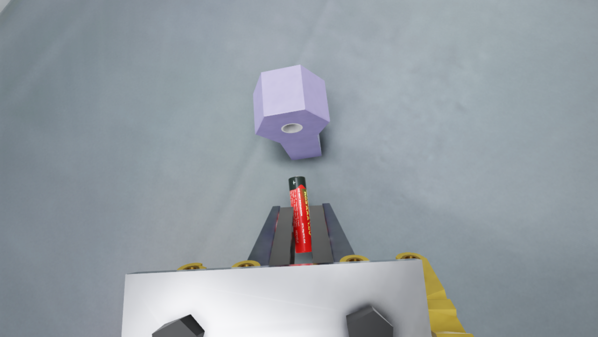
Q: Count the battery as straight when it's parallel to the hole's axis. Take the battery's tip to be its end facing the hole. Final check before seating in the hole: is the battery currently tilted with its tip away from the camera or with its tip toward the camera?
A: It is tilted with its tip 5° toward the camera.
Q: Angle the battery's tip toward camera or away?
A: away
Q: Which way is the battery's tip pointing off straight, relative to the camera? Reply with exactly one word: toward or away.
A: toward
